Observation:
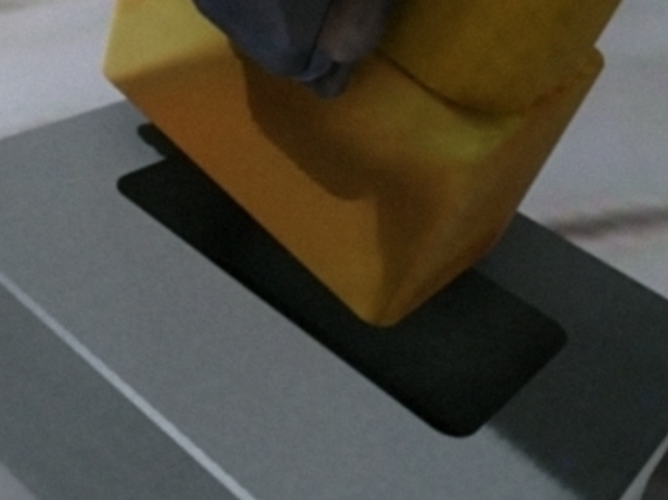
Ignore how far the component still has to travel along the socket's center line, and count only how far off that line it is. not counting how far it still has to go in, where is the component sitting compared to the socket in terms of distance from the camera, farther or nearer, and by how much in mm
farther, 14 mm
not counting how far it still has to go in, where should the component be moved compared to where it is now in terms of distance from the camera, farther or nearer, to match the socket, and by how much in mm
nearer, 14 mm
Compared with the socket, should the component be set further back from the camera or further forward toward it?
Further forward
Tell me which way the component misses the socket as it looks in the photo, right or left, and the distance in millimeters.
Left, 11 millimeters
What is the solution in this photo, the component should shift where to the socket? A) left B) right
B
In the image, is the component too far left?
Yes
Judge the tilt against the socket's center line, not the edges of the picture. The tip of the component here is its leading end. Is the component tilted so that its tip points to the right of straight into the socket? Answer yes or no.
no
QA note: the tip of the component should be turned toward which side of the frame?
Right
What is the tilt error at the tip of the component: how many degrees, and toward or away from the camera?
11° away from the camera
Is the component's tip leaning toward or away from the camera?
It's leaning away from the camera.
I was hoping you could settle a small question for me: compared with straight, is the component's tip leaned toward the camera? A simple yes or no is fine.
No
